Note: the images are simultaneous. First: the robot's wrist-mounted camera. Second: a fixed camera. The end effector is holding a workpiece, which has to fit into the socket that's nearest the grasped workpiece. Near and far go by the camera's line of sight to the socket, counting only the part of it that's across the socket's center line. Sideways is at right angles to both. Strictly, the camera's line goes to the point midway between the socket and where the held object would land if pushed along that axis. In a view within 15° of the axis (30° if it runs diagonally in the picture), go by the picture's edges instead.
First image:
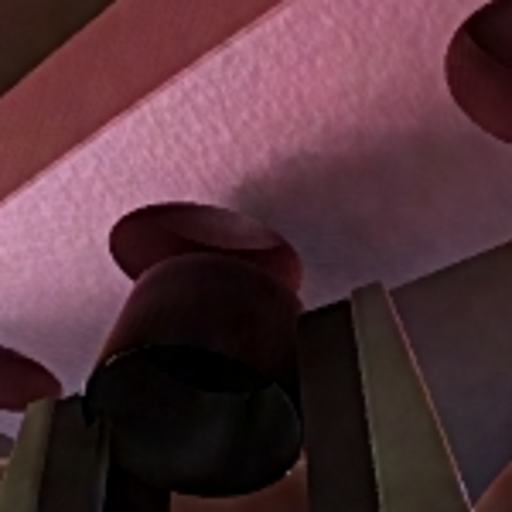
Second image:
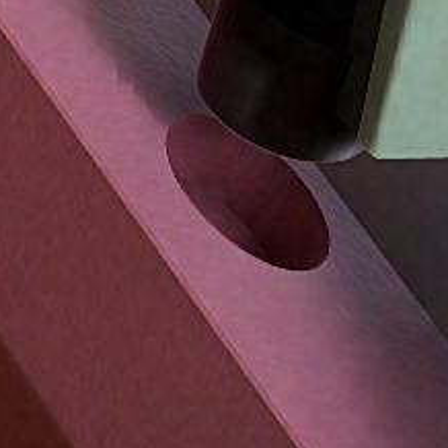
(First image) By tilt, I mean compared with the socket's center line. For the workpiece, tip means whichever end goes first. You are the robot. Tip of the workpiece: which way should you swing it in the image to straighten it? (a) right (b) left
b
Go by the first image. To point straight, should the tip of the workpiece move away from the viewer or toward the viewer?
toward
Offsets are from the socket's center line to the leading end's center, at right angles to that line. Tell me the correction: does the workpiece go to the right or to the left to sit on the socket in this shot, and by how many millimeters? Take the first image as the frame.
To the left, 4 millimeters
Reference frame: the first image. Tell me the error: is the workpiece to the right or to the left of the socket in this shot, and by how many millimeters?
To the right, 4 millimeters
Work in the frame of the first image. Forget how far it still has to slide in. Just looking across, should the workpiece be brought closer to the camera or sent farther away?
farther away
